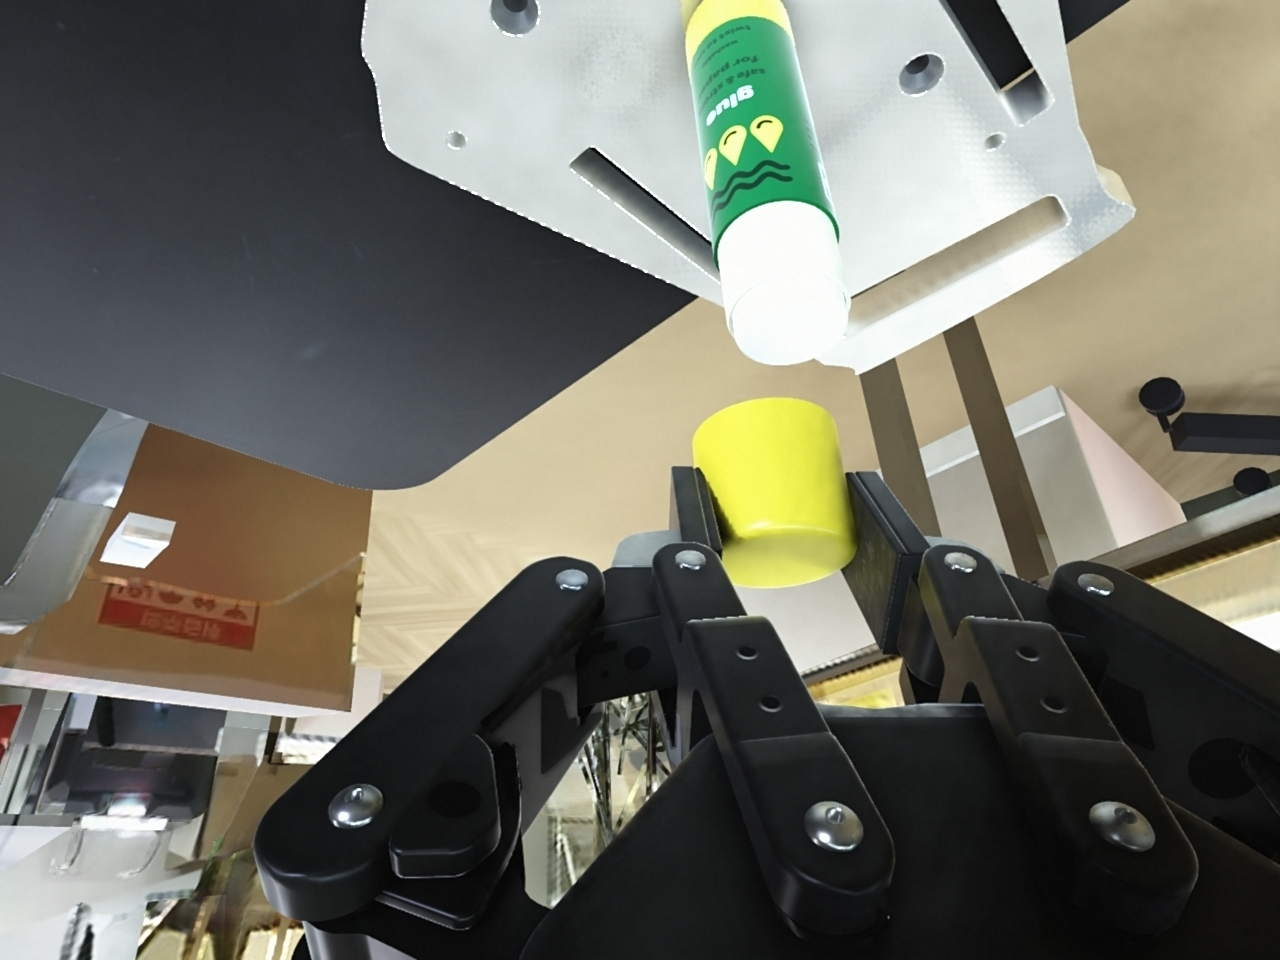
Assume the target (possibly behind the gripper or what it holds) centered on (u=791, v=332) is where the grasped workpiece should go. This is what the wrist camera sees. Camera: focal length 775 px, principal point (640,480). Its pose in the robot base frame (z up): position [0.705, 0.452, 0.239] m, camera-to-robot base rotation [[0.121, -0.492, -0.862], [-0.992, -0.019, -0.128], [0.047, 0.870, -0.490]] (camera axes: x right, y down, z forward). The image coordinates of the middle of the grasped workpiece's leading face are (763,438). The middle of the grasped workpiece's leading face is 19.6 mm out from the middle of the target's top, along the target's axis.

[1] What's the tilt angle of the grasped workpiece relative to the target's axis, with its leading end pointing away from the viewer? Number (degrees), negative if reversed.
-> 0

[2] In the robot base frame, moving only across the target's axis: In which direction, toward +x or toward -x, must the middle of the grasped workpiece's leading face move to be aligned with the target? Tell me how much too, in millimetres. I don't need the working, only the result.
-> +x, 12.5 mm

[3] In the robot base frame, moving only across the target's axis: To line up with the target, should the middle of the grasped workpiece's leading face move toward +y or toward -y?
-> -y

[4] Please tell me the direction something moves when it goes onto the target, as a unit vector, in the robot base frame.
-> [0.00, 0.00, -1.00]

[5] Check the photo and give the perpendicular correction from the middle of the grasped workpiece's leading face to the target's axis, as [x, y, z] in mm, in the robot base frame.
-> [12.5, -5.5, 0.0]

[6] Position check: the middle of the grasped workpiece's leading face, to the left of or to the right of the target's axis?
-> Left

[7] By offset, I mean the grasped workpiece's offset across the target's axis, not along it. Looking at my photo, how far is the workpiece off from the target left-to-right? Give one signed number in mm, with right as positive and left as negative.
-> -9.6 mm

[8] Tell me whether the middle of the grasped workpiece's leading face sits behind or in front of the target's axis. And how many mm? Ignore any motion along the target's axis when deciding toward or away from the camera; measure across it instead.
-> Behind, 9.7 mm

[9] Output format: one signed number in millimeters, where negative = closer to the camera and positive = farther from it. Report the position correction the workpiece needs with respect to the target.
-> -9.7

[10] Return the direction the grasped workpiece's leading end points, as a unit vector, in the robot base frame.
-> [0.00, -0.01, -1.00]
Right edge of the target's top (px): (849,321)
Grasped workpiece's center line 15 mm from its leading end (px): (771,498)
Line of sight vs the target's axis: 51°
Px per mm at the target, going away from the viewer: 2.9
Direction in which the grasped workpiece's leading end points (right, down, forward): [-0.04, -0.87, 0.50]
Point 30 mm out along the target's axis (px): (812,449)
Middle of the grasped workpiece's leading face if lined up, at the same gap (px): (805,406)
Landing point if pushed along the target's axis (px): (752,366)
